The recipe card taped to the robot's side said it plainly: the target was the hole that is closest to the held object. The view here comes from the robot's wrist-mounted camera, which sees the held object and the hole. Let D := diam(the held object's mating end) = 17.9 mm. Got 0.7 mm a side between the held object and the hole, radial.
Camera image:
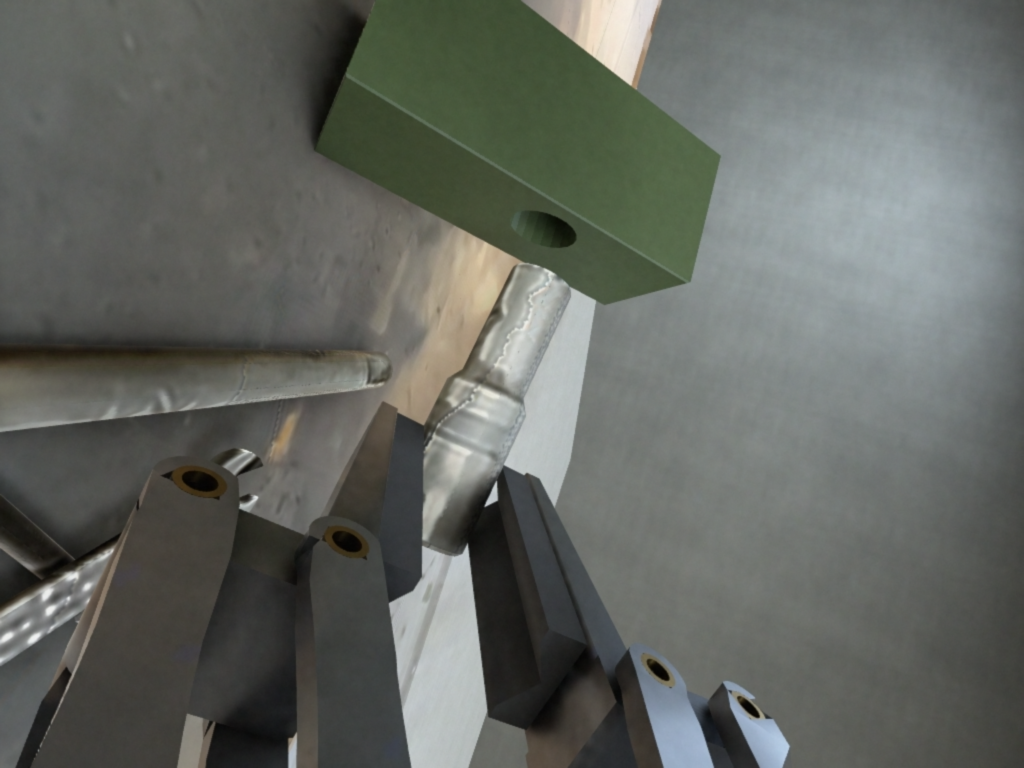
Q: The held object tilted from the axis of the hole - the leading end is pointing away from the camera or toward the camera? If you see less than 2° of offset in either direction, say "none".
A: none
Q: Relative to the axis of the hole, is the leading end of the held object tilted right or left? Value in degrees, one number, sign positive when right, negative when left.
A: 8.4
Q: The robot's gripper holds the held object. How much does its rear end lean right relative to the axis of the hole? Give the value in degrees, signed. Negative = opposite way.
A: -8.4
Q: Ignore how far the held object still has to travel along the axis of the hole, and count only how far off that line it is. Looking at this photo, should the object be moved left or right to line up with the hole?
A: It should be moved left.
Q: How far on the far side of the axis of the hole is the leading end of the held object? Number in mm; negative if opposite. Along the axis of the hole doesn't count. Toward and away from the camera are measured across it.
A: 0.1
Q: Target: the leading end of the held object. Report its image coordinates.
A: (542, 280)
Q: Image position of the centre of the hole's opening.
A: (543, 230)
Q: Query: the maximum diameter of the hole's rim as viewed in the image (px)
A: 69 px
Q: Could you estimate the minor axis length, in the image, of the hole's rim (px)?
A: 32 px
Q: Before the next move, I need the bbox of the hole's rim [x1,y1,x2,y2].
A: [510, 210, 576, 247]
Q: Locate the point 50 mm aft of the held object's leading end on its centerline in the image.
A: (463, 446)
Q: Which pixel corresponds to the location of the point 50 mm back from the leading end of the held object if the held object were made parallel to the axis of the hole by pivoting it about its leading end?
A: (489, 456)
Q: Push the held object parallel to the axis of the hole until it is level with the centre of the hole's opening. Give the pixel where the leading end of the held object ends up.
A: (556, 234)
